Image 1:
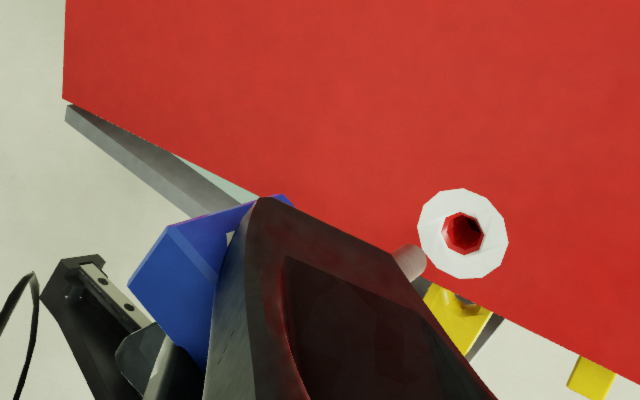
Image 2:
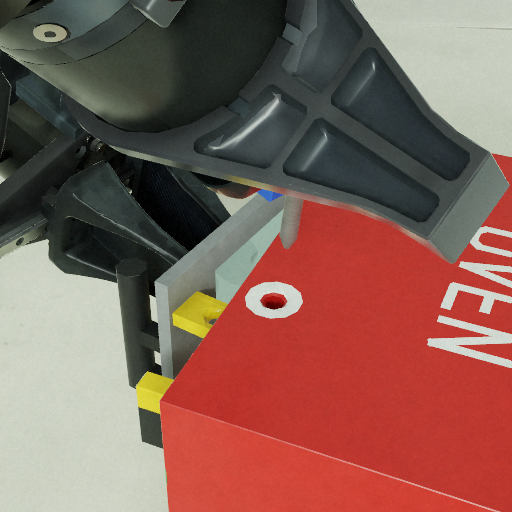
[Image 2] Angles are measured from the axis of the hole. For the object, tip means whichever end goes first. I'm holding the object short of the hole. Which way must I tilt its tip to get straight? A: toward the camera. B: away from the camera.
A
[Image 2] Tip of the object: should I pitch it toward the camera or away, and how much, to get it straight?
Toward, 7°
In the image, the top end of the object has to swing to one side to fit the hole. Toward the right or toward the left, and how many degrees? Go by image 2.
Toward the left, 6°
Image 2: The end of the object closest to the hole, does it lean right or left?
It leans left.
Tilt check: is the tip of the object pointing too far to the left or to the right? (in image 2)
left
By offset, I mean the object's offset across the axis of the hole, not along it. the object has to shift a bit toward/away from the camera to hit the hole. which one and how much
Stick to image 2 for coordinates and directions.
away, 2 mm
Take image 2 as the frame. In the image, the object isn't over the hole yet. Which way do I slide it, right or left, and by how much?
Left, 4 mm
